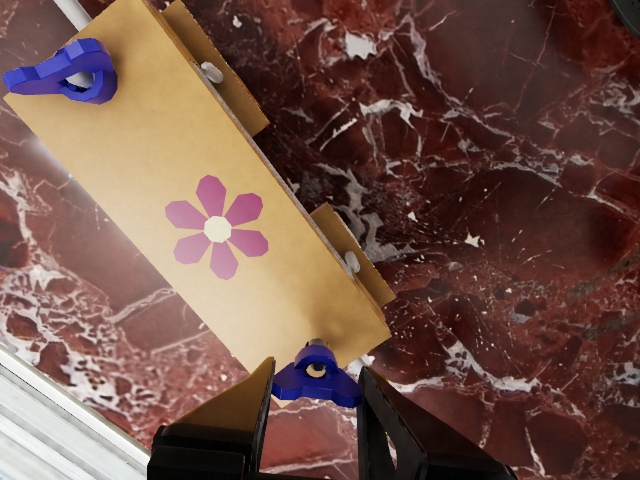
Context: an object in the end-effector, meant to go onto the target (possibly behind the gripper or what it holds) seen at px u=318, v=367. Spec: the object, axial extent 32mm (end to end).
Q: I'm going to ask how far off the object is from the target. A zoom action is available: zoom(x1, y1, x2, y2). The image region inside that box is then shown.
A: zoom(260, 310, 360, 410)
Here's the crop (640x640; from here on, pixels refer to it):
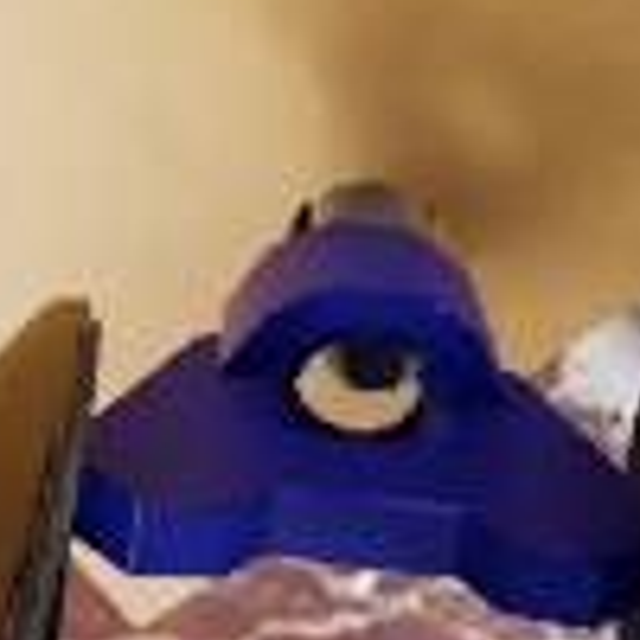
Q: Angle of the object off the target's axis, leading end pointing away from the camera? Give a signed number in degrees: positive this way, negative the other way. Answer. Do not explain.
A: 9
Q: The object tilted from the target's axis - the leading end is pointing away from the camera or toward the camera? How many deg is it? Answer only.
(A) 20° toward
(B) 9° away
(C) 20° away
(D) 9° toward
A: B
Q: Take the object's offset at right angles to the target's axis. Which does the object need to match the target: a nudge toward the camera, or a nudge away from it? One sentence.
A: It needs a nudge away from the camera.
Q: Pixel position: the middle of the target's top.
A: (374, 365)
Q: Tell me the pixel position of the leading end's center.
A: (353, 351)
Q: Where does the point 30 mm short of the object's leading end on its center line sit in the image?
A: (366, 553)
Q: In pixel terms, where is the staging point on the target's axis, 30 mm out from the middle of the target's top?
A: (392, 632)
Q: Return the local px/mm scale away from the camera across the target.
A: 11.3
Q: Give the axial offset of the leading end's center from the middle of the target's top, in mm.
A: 2 mm
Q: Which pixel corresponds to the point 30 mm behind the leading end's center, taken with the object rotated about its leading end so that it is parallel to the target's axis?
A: (368, 620)
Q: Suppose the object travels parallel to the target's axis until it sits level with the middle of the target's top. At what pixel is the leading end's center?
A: (353, 336)
